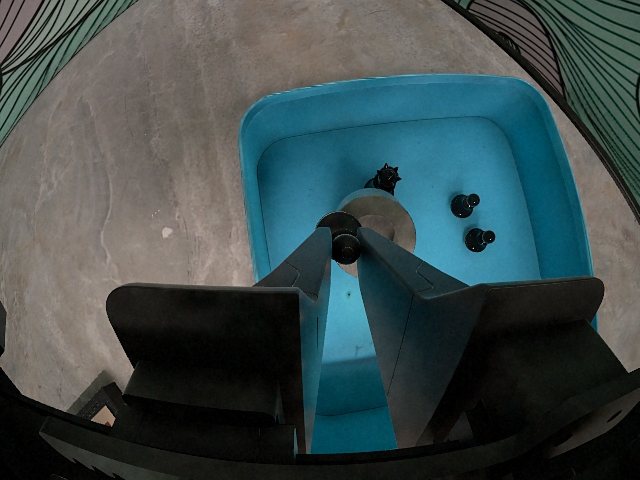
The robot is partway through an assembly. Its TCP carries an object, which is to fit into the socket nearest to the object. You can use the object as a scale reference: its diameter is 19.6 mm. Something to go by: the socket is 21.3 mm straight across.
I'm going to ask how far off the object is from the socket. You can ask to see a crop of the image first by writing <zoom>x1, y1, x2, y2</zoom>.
<zoom>240, 110, 440, 310</zoom>
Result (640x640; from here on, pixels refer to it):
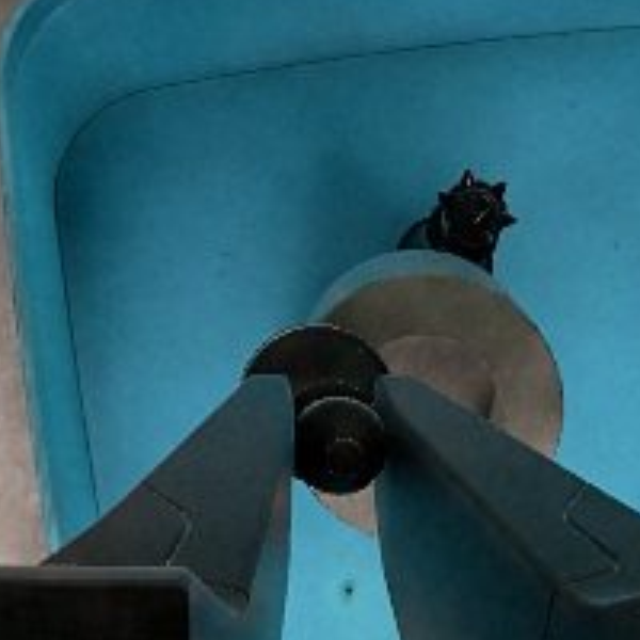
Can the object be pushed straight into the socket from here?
Not yet. Tilt the object's rear end 9 deg left and 4 deg toward the bottom of the picture, pivoting on its leading end. Shift the object 14 mm right and 2 mm toward the bottom of the picture. Then push it straight in.
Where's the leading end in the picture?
(314, 397)
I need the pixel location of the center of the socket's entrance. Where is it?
(424, 414)
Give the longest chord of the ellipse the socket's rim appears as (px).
162 px
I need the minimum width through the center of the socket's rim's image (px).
156 px
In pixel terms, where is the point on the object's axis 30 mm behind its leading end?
(341, 450)
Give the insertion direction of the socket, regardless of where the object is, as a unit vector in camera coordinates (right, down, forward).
[0.12, -0.27, 0.96]
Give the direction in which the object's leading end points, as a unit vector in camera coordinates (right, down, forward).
[-0.03, -0.19, 0.98]
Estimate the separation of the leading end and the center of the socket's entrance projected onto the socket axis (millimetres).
2 mm
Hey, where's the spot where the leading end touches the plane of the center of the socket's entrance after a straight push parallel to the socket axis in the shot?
(315, 393)
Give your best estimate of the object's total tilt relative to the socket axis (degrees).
10 deg
